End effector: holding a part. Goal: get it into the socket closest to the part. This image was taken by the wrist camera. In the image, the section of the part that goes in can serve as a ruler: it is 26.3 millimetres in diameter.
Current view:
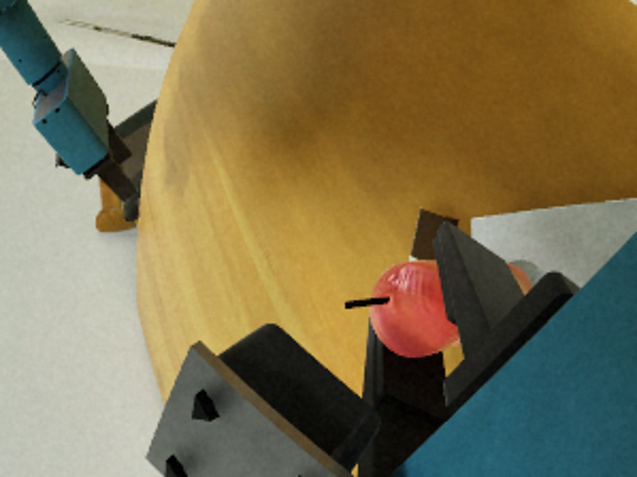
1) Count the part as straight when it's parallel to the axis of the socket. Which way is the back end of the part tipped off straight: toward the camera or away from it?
The back end is tipped toward the camera.
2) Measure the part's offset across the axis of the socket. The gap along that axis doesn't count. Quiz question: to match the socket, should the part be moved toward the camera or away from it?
Toward it
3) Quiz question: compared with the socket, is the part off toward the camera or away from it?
Away from it
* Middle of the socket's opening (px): (520,294)
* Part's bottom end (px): (502,295)
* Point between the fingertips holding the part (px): (436,289)
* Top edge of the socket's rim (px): (516,259)
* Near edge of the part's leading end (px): (533,291)
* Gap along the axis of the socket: 3.4 mm
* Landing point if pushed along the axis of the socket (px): (507,294)
